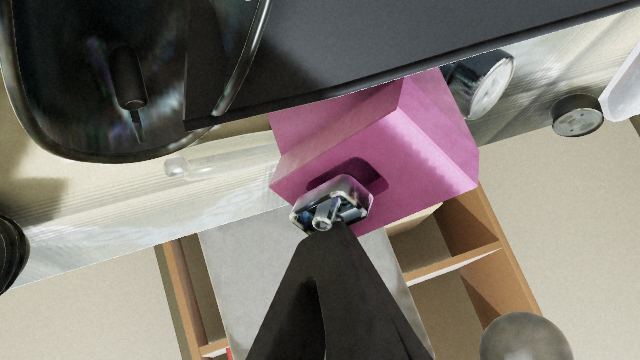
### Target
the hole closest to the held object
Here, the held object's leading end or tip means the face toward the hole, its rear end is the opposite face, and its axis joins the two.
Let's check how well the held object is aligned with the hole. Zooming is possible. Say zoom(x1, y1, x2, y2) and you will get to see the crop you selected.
zoom(250, 120, 420, 290)
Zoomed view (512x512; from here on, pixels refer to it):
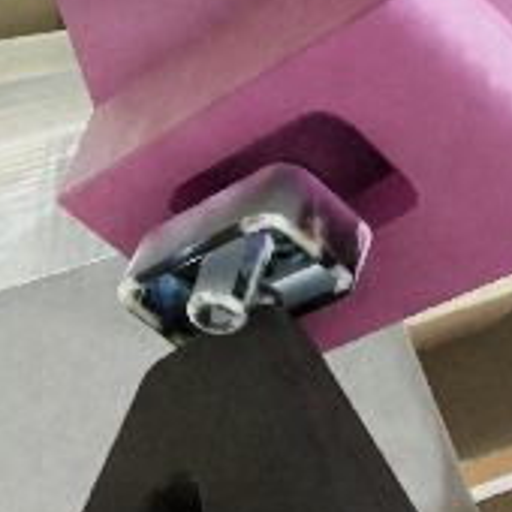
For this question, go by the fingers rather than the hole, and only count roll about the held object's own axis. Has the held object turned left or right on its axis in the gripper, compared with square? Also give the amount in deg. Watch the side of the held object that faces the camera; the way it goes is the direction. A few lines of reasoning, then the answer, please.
Across its leading end, its midline runs from (205, 190) to (300, 269)
Square in the fingers, that would run from (205, 190) to (300, 269)
So it's rolled about 0°
So: 0°
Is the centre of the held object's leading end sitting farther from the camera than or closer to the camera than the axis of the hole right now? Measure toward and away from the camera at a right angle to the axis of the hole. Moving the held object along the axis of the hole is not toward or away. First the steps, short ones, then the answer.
Leading end at (253, 230), hole at (290, 201)
Gap along the axis ≈ 1.9 mm
Pushed straight in, it lands at (259, 213)
Its miss has a component of 20.2 px farther from the camera
Scale that way ≈ 8.07 px/mm
Offset = 20.2 / 8.07 = 2.5 mm
So: Farther
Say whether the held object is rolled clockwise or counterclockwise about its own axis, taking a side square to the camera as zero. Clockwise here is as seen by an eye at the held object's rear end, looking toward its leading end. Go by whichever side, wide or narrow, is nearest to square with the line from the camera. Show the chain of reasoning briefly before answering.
Across its leading end, its midline runs from (205, 190) to (300, 269)
Square to the camera, that would run from (187, 212) to (320, 248)
So it's rolled about 35° clockwise
So: Clockwise
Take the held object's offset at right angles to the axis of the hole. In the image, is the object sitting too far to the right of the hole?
No
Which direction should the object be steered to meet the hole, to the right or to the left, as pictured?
It should be steered to the right.
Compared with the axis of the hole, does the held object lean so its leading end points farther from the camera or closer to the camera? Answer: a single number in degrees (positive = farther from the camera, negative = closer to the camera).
0
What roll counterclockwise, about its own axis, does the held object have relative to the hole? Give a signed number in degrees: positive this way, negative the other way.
-1
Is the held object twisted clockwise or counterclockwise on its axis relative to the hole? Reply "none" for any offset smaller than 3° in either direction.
none
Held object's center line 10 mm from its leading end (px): (227, 328)
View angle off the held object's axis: 51°
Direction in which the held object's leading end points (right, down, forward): [0.22, -0.73, 0.65]
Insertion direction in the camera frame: [0.24, -0.71, 0.66]
